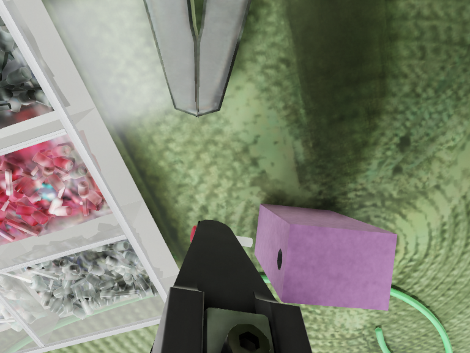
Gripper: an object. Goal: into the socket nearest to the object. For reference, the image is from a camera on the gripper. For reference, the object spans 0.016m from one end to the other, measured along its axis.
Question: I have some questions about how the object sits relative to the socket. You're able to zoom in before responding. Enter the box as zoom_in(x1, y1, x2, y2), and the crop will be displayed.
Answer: zoom_in(160, 140, 330, 310)
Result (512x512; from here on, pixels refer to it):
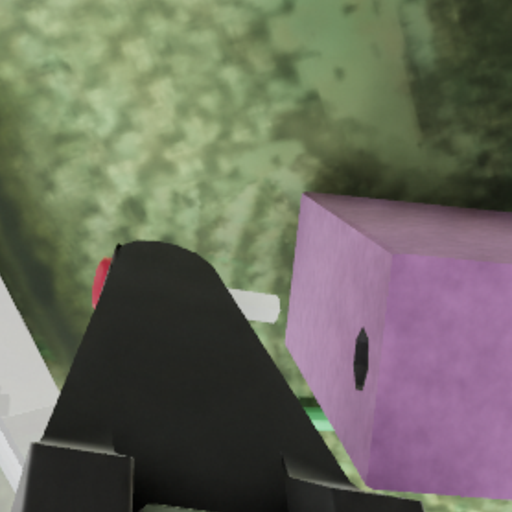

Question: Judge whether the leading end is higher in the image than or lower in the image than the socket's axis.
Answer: Higher

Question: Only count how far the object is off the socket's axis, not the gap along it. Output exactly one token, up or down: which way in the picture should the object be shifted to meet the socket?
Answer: down

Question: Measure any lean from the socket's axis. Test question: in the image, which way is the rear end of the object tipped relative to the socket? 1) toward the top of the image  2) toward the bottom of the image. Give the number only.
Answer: 1

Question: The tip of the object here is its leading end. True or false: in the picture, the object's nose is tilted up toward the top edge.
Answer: False

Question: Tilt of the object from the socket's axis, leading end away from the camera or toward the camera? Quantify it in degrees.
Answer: Away, 11.6°

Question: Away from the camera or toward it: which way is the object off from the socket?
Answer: toward

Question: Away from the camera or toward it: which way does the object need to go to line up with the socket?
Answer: away

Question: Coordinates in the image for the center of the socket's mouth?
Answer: (361, 359)

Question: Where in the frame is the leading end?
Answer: (276, 310)

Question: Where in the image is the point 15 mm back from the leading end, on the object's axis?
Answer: (103, 285)

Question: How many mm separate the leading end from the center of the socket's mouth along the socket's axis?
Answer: 8.1 mm

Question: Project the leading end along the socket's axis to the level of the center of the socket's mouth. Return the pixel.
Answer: (369, 319)
